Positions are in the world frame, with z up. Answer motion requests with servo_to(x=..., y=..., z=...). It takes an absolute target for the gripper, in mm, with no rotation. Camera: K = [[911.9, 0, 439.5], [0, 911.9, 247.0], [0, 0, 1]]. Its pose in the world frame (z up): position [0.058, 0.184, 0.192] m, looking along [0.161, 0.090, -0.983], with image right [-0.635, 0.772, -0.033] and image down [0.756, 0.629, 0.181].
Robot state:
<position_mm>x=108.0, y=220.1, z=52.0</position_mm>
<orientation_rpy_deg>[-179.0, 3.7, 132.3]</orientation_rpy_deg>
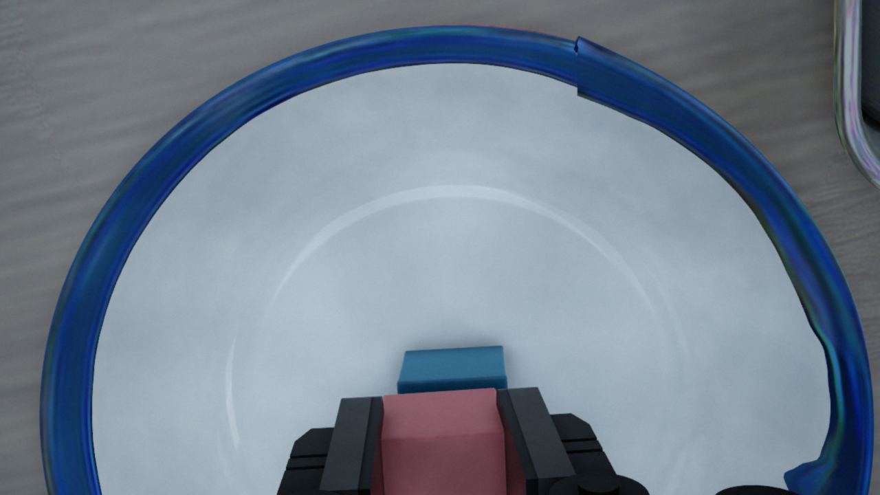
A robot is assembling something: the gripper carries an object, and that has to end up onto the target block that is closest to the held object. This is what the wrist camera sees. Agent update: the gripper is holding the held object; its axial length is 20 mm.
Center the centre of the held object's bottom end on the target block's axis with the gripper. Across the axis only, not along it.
servo_to(x=105.9, y=221.3, z=52.0)
